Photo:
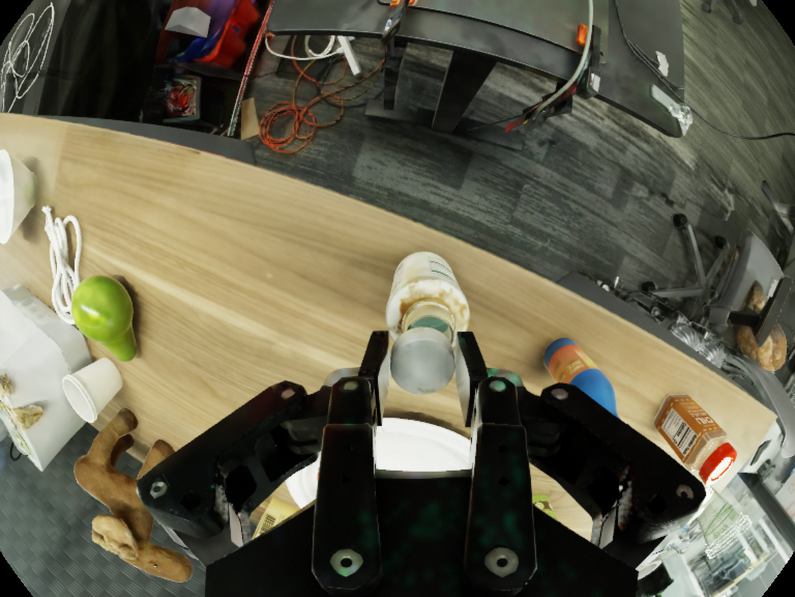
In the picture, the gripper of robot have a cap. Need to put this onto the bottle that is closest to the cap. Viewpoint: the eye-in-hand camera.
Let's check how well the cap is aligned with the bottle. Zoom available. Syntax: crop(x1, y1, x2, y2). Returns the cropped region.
crop(380, 280, 500, 400)
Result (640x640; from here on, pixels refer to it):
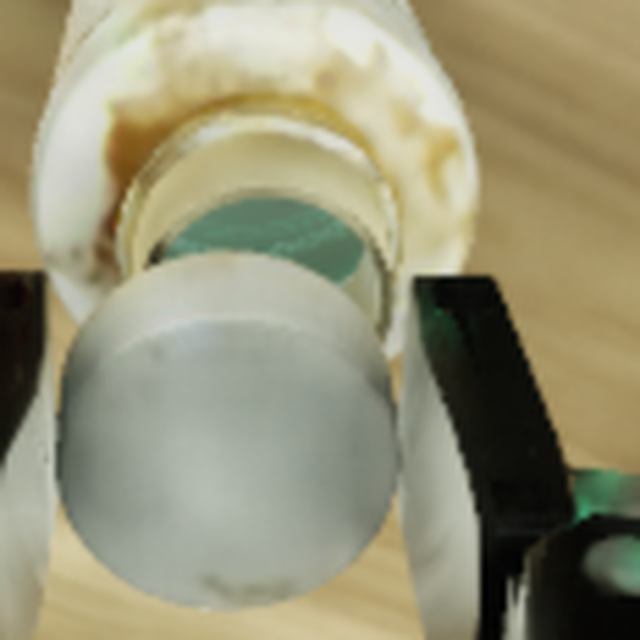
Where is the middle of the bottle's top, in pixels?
(266, 304)
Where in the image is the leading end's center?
(226, 401)
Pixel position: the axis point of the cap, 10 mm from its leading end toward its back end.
(228, 464)
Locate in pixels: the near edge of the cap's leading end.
(216, 248)
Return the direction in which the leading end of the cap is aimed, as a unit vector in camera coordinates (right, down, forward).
[0.05, -0.32, 0.94]
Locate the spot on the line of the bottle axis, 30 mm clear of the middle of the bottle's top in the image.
(282, 499)
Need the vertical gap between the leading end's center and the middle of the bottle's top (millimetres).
5 mm
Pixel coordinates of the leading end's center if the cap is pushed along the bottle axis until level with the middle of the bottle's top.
(225, 372)
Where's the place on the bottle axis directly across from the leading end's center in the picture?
(268, 332)
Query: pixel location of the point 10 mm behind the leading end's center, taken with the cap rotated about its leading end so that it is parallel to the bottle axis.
(227, 464)
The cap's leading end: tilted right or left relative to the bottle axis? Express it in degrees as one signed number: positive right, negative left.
0
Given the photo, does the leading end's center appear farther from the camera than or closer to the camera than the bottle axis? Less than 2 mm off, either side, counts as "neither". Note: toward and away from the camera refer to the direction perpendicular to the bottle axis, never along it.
farther
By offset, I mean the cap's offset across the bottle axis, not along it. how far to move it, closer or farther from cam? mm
closer, 6 mm
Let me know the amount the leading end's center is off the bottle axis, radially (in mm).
7 mm
